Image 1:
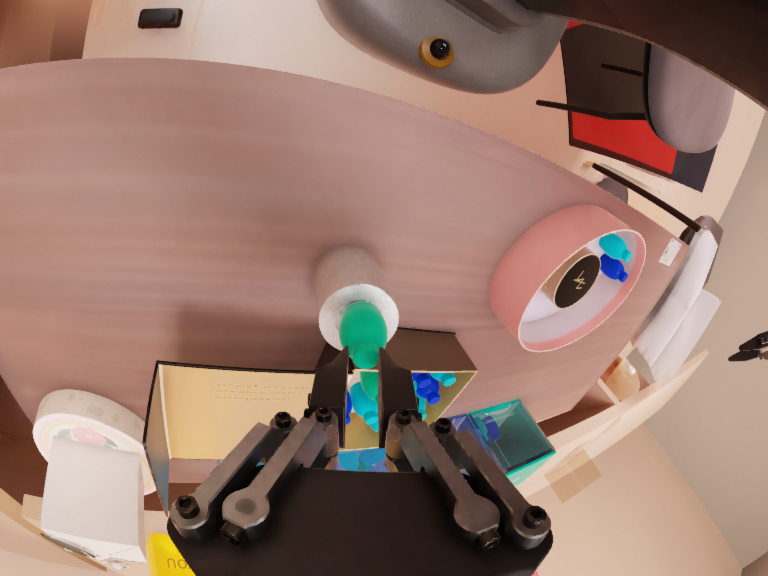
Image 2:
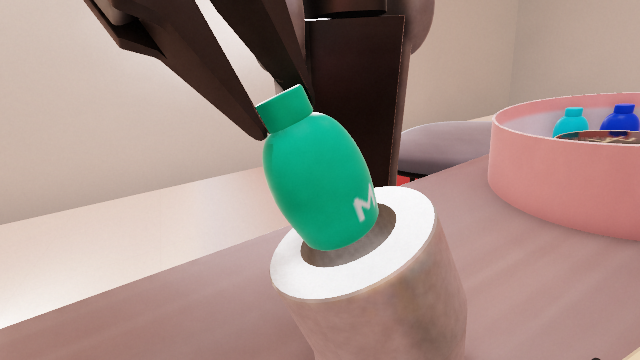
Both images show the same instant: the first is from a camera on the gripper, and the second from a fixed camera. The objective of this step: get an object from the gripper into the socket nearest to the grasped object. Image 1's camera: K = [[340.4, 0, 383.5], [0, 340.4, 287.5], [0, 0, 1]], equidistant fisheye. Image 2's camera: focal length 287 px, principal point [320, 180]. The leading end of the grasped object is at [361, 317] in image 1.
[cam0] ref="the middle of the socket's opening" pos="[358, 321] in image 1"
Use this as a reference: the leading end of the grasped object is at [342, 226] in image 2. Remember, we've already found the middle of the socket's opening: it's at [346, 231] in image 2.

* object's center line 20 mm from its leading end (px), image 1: [363, 336]
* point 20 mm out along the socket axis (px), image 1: [361, 340]
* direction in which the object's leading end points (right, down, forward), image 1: [-0.11, -0.44, 0.89]
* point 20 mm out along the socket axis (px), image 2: [317, 169]
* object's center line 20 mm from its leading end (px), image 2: [313, 167]
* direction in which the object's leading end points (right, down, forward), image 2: [0.42, 0.85, 0.32]
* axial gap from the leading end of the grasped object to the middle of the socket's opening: 0.2 mm
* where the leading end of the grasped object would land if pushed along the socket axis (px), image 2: [342, 226]
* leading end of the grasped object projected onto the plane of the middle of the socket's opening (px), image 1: [361, 316]

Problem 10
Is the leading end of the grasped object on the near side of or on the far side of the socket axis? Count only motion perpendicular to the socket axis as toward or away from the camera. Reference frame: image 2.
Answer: far side

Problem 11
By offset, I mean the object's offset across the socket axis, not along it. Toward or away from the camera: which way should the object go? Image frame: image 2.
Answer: Toward the camera

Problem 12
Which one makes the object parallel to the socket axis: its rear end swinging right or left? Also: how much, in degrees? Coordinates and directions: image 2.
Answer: 1 degree right

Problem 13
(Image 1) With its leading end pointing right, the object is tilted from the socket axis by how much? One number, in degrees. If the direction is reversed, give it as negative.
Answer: 1

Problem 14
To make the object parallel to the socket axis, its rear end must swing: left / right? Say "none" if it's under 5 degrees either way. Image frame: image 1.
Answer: none

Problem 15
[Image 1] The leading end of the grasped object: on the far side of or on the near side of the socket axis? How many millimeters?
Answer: 2.8 mm to the near side

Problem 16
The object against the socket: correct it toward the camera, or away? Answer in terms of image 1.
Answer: away
